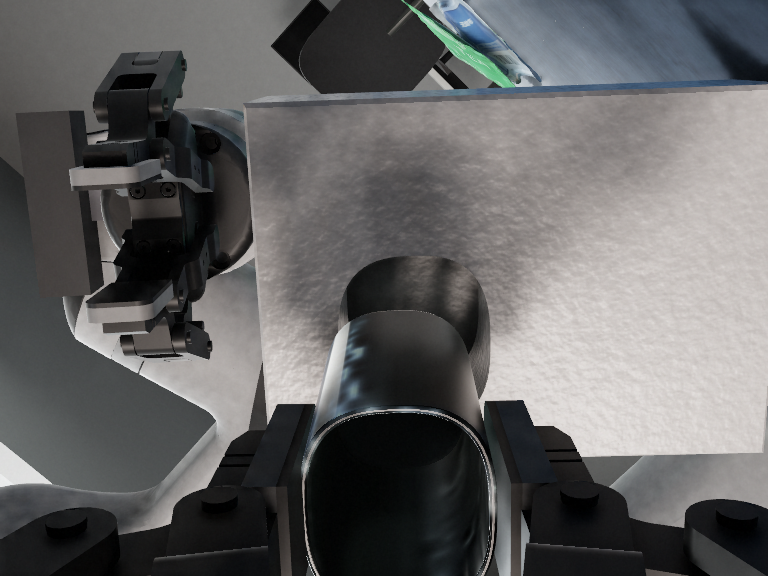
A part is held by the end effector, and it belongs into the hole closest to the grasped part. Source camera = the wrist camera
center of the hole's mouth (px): [414, 343]
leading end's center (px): [398, 390]
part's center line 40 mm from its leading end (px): [398, 484]
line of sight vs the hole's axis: 18.8°
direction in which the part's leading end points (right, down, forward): [0.02, -0.28, 0.96]
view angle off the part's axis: 23.3°
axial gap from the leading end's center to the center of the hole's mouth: 2.2 mm
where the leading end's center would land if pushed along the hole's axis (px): [398, 386]
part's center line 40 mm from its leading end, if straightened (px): [398, 478]

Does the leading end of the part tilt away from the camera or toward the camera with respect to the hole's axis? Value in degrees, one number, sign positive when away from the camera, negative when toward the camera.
-1.4

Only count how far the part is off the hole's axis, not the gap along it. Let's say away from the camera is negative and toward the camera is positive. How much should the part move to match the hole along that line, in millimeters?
+9.9 mm

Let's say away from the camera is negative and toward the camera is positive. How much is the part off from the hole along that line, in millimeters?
-9.9 mm

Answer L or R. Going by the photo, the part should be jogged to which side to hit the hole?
R

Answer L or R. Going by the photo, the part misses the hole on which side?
L
